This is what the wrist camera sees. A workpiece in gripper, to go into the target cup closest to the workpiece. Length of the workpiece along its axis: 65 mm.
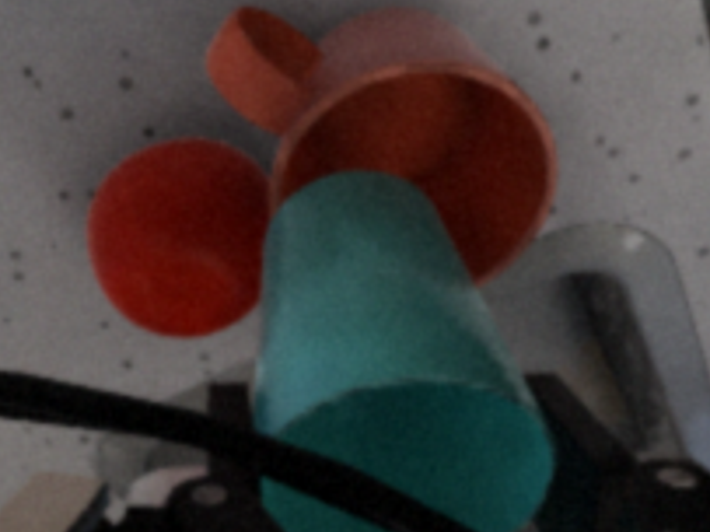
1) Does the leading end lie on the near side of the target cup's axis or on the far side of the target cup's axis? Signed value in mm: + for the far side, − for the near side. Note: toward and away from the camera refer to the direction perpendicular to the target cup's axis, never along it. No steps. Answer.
5.7
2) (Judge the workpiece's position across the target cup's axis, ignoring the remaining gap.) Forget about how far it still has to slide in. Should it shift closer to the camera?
Yes
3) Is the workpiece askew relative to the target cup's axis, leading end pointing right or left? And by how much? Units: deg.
Left, 1.3°
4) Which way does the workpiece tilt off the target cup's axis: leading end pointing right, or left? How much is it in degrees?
Left, 1.3°
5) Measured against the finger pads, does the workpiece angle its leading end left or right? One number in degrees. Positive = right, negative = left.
0.9
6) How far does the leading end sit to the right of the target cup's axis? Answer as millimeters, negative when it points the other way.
-13.7
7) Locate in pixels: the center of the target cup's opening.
(412, 199)
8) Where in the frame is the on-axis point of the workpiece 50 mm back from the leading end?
(386, 419)
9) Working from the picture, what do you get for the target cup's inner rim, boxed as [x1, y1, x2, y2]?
[279, 73, 546, 303]
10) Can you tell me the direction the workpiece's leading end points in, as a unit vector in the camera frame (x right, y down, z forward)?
[-0.04, -0.70, 0.71]
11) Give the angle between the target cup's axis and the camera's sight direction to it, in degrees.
34.5°
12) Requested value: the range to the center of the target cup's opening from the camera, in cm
19.8 cm
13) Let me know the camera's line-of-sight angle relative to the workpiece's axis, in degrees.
36.6°
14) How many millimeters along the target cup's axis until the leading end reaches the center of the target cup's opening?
3.0 mm
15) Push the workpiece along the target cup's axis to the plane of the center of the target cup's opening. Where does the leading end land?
(350, 237)
